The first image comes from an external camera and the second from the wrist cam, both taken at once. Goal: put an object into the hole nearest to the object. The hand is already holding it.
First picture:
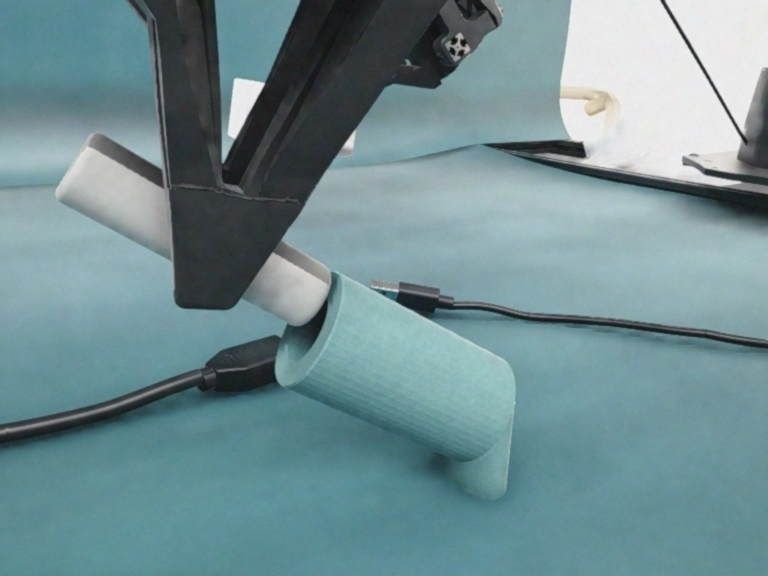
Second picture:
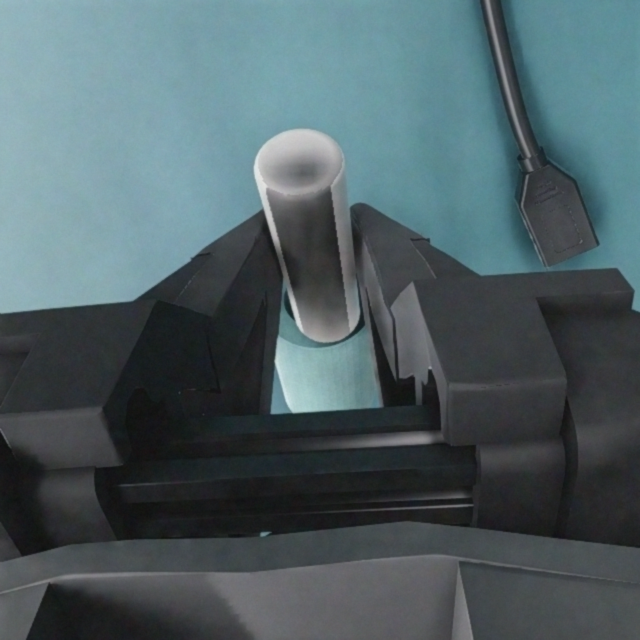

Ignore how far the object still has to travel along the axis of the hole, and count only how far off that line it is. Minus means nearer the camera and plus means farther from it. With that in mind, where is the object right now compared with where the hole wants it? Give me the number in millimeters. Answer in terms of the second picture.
-6.6 mm
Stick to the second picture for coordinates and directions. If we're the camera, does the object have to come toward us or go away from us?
away from us
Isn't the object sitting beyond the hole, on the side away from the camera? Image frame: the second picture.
No
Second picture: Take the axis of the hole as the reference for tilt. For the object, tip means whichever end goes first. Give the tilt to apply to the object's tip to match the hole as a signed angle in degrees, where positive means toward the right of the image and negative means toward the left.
-2°
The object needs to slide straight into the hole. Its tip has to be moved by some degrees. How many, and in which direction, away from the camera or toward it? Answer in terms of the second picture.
3 degrees, toward the camera.
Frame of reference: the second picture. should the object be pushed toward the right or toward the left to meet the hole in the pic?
toward the left
